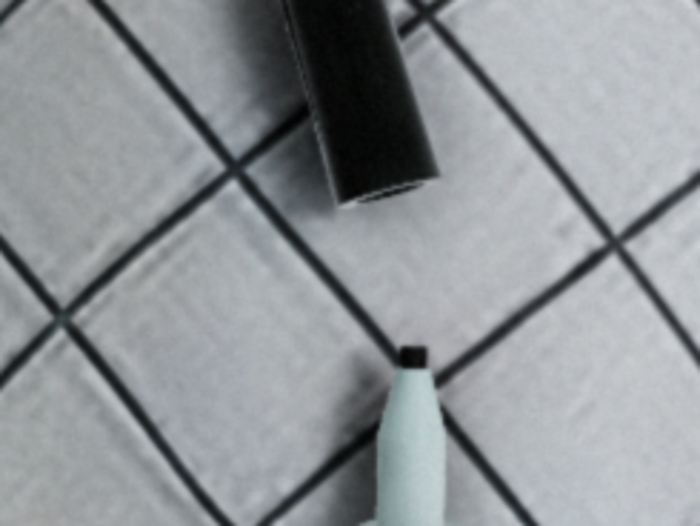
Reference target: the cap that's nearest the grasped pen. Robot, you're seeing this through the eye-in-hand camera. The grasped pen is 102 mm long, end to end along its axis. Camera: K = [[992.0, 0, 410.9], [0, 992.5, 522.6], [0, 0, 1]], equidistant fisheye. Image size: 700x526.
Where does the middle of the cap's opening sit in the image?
[390, 193]

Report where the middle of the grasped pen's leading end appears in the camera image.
[413, 346]

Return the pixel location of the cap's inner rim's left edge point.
[355, 203]

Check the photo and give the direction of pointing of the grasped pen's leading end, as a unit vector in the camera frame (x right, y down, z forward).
[0.02, -0.97, -0.23]

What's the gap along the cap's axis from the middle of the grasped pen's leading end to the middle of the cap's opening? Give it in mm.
22.3 mm

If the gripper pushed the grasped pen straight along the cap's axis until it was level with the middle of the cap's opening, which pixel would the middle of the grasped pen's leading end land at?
[372, 198]

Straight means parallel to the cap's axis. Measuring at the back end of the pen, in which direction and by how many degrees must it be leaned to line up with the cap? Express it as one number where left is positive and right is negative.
-16.8°

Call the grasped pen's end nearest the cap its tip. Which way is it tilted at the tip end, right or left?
right

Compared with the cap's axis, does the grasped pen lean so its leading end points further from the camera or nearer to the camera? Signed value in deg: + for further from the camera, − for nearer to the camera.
0.5

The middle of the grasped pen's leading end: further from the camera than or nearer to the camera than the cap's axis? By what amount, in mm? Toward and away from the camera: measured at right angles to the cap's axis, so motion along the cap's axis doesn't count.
Can't tell exactly from this view: somewhere between 2.0 mm nearer and 18.0 mm further. I'd look again from closer, or from another side.

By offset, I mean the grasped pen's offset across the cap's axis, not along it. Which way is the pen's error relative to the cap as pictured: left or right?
Left

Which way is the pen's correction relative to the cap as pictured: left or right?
Right
